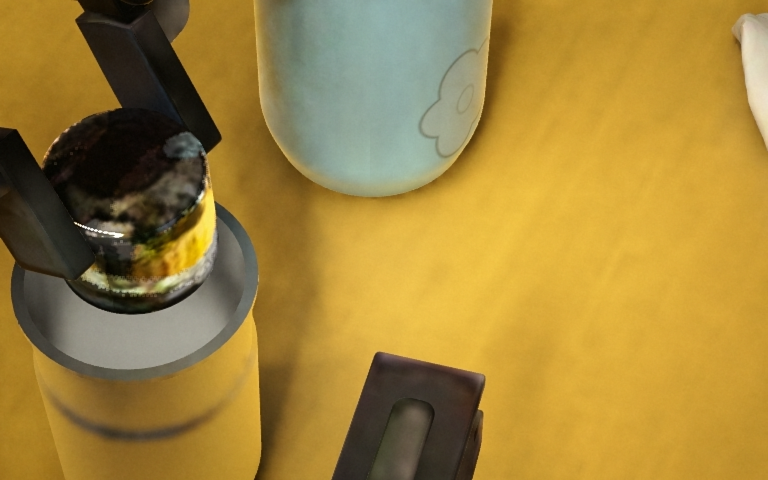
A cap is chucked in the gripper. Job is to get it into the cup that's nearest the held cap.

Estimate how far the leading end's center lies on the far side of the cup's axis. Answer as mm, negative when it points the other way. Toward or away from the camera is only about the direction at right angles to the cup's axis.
3.3

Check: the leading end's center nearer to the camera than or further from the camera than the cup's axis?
Further
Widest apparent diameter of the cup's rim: 222 px
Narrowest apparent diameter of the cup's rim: 176 px
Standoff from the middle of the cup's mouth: 7.2 mm
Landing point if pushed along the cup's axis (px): (141, 266)
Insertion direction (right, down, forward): [-0.01, 0.61, 0.79]
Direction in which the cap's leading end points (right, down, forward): [0.02, 0.57, 0.82]

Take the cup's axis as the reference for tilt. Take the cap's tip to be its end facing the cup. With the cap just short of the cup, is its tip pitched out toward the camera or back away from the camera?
Back away from the camera
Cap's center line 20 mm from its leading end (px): (127, 197)
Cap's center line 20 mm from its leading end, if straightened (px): (130, 194)

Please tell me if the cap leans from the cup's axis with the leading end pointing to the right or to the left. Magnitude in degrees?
2° right

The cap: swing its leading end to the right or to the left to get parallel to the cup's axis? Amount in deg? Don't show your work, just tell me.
2° left
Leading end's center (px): (138, 248)
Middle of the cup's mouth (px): (135, 279)
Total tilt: 3°
